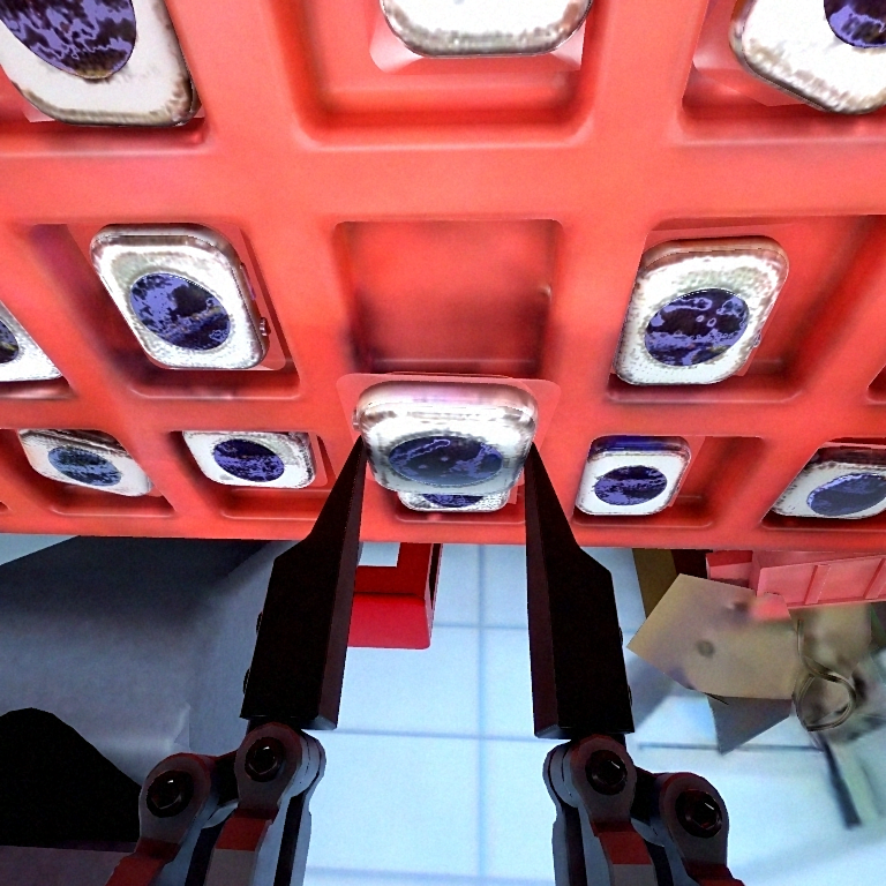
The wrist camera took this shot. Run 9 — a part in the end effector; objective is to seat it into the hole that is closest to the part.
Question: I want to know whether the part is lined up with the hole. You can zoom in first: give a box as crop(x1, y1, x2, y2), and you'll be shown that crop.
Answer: crop(260, 150, 710, 600)
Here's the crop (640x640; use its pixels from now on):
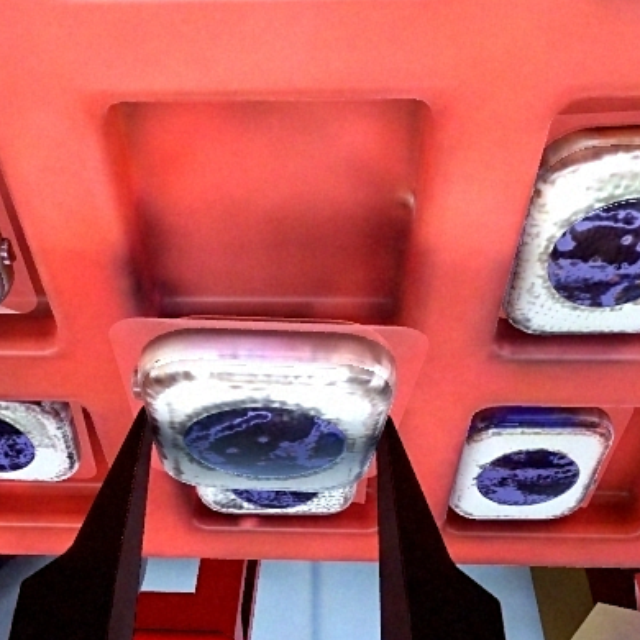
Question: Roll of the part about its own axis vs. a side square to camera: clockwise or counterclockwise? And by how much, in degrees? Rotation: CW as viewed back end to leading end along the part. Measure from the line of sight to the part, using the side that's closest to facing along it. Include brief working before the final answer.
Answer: Across its leading end, its midline runs from [150, 387] to [383, 395]
Square to the camera, that would run from [150, 387] to [383, 395]
So it's rolled about 0°
Answer: 0°
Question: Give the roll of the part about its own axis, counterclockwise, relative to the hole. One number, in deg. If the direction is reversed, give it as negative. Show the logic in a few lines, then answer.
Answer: Across its leading end, its midline runs from [150, 387] to [383, 395]
Matched to the hole, that would run from [151, 391] to [384, 391]
So it's rolled about 4° clockwise
Answer: -4
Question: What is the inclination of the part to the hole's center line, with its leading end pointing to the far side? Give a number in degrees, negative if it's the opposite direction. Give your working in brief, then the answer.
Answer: If it were straight, the part would be seen about 49° from end-on
It's seen about 60° from end-on
Its back end leans 60 - 49 = 11° to the far side, so its leading end points to the near side
Answer: -11
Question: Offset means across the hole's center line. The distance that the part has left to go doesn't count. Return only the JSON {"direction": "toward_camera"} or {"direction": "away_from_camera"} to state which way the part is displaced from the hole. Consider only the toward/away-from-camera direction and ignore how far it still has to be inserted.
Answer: {"direction": "away_from_camera"}
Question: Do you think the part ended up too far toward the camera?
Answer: No
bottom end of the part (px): [267, 391]
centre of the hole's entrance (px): [270, 245]
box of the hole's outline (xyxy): [81, 91, 452, 354]
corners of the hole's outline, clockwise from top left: [81, 100], [452, 91], [411, 353], [143, 354]
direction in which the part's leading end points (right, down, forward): [0.03, -0.88, 0.47]
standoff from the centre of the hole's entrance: 30.9 mm
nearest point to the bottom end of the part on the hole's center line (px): [264, 367]
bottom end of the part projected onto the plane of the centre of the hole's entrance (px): [273, 270]
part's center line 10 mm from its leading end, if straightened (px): [264, 438]
